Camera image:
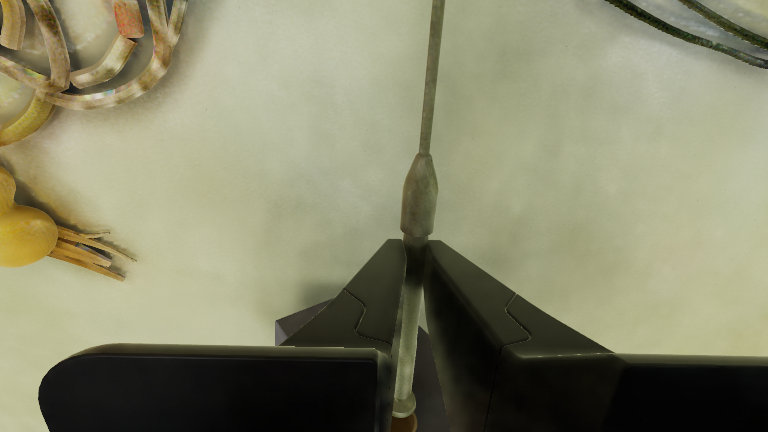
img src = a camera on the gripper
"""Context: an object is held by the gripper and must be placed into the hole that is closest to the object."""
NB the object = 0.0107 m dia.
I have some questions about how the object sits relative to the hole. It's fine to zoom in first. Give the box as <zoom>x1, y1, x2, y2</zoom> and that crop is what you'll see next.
<zoom>320, 292, 460, 432</zoom>
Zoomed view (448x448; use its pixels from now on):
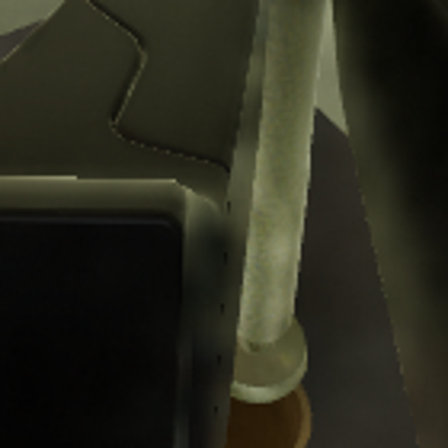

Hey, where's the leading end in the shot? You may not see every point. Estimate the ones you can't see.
[254, 365]

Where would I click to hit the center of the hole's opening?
[241, 410]

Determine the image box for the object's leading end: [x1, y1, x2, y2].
[204, 322, 303, 411]

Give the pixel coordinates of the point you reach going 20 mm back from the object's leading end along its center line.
[266, 236]

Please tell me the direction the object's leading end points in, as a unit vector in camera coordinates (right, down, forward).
[-0.04, 0.86, 0.51]

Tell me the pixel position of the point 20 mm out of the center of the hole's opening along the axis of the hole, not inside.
[271, 277]

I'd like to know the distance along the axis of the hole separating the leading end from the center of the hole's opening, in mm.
1.2

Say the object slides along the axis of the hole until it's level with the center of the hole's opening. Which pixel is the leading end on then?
[252, 372]

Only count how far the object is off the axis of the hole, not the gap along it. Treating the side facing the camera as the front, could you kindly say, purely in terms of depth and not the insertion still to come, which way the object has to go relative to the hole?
Toward the front

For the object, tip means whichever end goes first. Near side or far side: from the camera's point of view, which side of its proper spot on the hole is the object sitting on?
Far side

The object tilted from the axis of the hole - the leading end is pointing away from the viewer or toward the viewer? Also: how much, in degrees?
2° away

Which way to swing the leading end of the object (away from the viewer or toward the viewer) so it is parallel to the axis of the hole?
Toward

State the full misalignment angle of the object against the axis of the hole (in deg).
5

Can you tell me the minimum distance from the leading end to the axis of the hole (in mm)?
4.5
